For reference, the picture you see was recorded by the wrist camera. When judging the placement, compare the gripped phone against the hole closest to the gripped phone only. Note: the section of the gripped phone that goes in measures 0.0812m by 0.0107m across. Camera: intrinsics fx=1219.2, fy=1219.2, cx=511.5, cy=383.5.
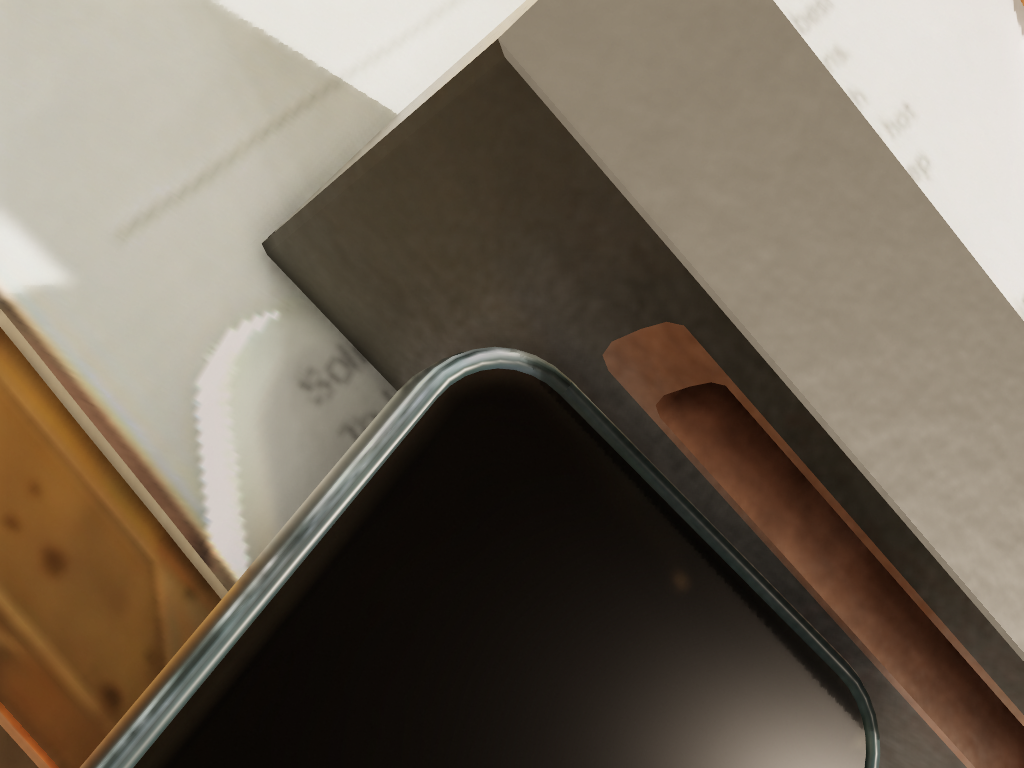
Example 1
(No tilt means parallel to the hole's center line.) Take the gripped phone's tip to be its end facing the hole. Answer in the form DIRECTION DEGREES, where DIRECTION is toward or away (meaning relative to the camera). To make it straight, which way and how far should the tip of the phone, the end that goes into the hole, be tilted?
away 4
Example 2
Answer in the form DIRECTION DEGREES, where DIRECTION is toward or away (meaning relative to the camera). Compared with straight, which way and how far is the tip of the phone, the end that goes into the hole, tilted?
toward 4
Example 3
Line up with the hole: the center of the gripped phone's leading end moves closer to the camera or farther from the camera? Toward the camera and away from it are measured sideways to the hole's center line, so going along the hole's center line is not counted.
Farther
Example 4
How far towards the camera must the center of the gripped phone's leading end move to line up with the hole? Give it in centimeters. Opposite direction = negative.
-0.23
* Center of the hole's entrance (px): [895, 632]
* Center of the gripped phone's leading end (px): [696, 524]
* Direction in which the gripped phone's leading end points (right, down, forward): [0.57, -0.72, 0.41]
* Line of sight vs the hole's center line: 62 degrees
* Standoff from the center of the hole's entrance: 0.30 cm
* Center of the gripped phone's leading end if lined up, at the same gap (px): [885, 651]
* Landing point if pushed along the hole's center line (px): [708, 507]
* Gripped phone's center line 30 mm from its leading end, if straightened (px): [568, 714]
